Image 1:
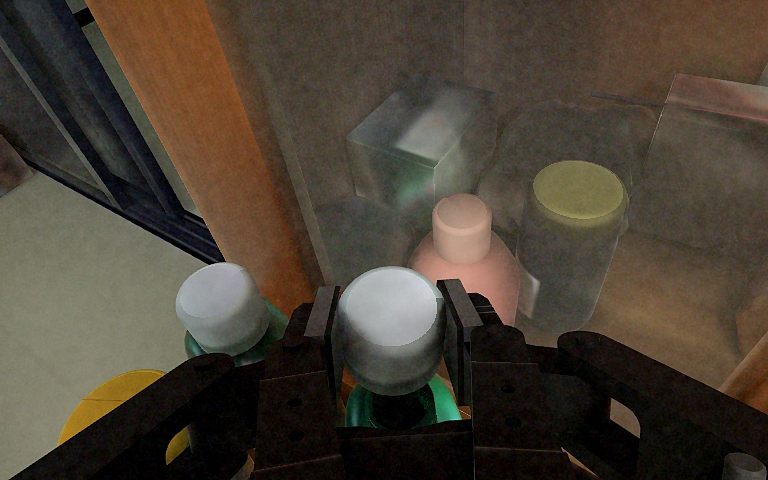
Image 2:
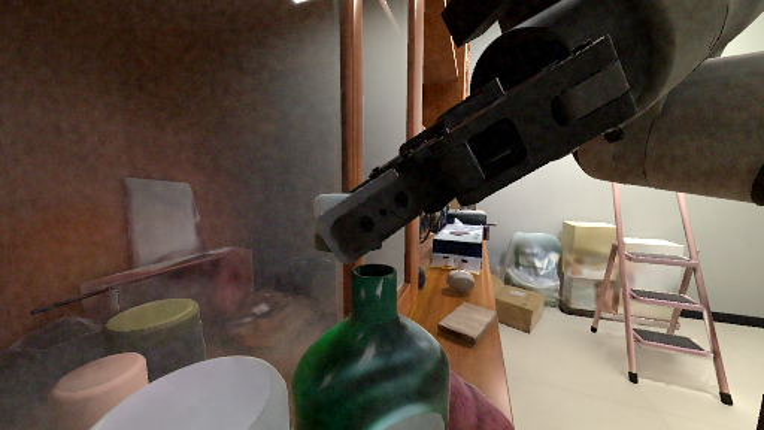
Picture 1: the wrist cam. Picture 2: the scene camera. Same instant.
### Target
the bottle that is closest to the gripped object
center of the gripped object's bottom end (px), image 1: (392, 348)
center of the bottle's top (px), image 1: (399, 402)
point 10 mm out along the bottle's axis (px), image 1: (396, 388)
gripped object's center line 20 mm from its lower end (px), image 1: (391, 313)
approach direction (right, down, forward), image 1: [0.11, 0.67, 0.74]
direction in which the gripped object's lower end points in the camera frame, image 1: [0.03, 0.65, 0.76]
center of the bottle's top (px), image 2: (374, 270)
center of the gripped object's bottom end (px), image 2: (348, 246)
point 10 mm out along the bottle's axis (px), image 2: (374, 250)
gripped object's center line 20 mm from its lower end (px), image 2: (348, 203)
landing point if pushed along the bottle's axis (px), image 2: (349, 272)
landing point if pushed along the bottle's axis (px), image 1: (396, 367)

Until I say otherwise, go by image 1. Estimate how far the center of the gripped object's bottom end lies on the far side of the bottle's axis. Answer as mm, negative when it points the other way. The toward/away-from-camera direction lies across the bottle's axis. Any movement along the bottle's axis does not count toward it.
12

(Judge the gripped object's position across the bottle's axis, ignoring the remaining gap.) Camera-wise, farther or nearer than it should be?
Farther

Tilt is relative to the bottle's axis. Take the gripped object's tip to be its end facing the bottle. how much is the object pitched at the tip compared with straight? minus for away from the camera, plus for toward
-2°

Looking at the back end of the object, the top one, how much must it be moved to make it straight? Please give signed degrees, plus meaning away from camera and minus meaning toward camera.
+2°

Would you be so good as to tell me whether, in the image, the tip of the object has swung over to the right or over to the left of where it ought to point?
It has swung 5° over to the left.
